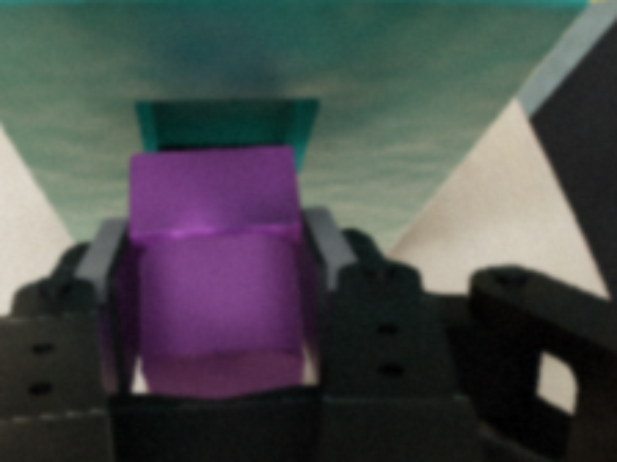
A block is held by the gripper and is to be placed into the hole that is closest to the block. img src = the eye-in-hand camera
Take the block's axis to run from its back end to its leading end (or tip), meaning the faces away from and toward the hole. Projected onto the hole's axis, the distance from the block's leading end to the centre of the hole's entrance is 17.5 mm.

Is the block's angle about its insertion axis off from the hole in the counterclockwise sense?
Yes.

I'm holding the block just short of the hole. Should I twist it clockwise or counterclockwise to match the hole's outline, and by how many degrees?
Clockwise, 2 degrees.

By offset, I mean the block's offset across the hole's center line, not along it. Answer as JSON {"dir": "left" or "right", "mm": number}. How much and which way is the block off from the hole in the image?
{"dir": "left", "mm": 2}

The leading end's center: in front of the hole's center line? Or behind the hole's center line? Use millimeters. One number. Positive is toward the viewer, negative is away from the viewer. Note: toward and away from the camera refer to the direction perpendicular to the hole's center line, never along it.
+3

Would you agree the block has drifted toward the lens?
Yes

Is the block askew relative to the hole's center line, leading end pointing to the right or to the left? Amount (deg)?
left, 1°

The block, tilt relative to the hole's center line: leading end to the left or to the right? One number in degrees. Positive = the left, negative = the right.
+1

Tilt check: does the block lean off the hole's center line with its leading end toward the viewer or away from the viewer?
away

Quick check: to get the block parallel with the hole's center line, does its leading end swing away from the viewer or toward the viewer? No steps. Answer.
toward

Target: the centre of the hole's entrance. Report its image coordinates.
[224, 164]

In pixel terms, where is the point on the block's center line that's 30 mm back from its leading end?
[224, 363]

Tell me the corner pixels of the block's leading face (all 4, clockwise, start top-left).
[129, 153], [293, 144], [281, 294], [161, 300]

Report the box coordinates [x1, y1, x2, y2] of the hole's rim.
[133, 98, 321, 211]

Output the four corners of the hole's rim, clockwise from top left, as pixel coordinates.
[133, 101], [321, 98], [287, 208], [157, 211]

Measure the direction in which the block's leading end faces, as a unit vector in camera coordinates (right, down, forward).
[-0.07, -0.85, 0.52]

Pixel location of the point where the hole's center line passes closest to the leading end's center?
[226, 238]

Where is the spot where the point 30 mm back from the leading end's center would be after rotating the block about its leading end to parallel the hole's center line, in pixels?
[221, 372]

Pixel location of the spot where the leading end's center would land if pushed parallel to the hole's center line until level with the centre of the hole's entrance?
[215, 160]

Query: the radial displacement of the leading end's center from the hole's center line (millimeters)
4 mm
